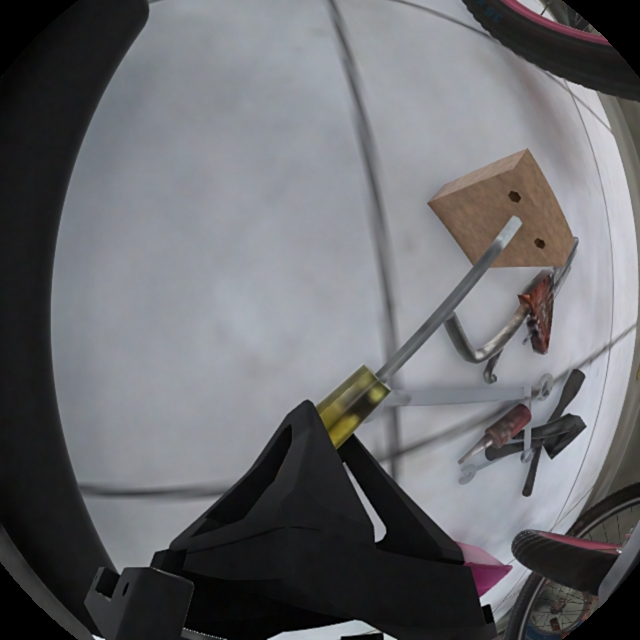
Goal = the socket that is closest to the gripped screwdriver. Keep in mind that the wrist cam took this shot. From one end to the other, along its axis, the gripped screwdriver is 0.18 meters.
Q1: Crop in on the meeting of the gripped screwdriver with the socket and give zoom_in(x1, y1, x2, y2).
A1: zoom_in(490, 150, 600, 260)
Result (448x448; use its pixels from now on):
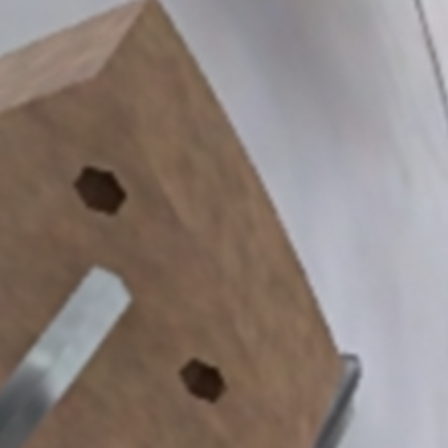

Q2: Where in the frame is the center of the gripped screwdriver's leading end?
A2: (108, 288)

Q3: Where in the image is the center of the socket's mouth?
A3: (100, 190)

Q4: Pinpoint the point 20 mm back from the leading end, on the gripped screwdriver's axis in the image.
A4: (27, 399)

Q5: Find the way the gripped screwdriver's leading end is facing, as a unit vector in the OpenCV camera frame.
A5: [0.69, -0.72, -0.07]

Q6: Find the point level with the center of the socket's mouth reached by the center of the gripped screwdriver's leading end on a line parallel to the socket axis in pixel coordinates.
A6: (160, 199)

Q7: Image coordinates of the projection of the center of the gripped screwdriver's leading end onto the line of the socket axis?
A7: (43, 276)

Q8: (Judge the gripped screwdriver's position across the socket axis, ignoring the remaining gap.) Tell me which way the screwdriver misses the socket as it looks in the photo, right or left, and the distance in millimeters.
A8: Right, 7.2 millimeters

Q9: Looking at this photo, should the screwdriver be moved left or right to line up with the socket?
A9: It should be moved left.

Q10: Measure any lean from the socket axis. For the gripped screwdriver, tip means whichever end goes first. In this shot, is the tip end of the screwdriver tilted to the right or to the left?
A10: It's tilted to the right.

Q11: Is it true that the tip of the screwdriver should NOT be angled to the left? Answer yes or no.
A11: no

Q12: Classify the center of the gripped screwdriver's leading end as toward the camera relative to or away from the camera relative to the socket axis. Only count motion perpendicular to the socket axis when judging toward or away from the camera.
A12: toward

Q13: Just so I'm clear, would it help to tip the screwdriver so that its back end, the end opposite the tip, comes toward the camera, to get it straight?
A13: Yes

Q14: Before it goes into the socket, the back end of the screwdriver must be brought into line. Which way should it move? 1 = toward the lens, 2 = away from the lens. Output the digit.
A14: 1
